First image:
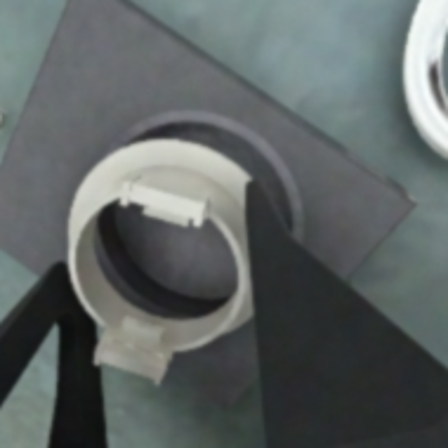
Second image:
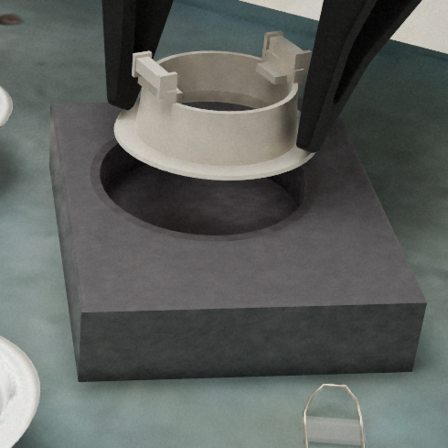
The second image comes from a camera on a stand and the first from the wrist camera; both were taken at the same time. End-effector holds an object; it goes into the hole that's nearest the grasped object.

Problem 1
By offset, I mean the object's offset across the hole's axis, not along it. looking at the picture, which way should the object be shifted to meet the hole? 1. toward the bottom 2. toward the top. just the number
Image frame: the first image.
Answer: 2
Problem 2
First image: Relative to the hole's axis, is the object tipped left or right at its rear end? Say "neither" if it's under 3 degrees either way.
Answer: right
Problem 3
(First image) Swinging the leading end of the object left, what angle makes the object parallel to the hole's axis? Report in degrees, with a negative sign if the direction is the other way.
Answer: -4
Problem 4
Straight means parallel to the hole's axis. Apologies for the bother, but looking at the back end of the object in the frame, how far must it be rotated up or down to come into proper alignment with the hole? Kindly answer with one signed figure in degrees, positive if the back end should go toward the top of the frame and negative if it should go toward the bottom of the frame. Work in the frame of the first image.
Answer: +3°
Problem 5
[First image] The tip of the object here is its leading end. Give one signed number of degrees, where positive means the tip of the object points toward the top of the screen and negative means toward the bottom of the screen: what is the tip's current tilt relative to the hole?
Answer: 3
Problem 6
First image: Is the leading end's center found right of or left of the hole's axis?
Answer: left
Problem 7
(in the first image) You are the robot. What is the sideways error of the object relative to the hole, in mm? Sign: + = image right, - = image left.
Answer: -1.4 mm
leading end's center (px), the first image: (171, 247)
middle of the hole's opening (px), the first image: (189, 225)
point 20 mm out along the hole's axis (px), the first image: (169, 246)
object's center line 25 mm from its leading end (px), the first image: (146, 288)
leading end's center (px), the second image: (215, 135)
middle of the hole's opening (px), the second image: (202, 176)
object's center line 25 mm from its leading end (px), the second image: (222, 59)
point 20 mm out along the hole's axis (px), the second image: (208, 120)
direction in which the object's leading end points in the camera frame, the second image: [-0.01, 0.86, 0.52]
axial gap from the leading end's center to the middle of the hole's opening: 14.6 mm
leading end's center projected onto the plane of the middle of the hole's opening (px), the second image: (211, 176)
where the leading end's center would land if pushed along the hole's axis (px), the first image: (184, 232)
